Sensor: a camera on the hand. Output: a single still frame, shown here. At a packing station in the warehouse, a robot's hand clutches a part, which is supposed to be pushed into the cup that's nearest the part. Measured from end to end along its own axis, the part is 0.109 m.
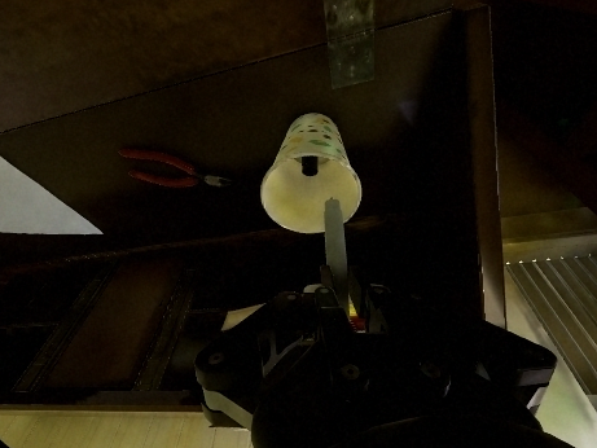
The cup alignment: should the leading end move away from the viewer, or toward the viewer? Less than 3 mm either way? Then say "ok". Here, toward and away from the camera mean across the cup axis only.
ok

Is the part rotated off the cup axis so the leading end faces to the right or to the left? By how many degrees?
1 deg left

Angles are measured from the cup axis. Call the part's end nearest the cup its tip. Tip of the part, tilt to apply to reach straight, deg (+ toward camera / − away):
-14°

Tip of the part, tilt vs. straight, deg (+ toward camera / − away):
14°

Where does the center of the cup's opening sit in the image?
(311, 199)

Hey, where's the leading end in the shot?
(331, 197)

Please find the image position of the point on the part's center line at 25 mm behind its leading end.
(333, 222)

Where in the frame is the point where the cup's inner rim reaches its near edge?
(308, 155)

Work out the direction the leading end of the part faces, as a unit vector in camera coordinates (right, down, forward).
[-0.02, -0.91, 0.41]

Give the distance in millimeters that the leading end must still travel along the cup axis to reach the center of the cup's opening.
0.1 mm

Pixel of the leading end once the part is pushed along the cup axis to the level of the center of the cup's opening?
(331, 197)
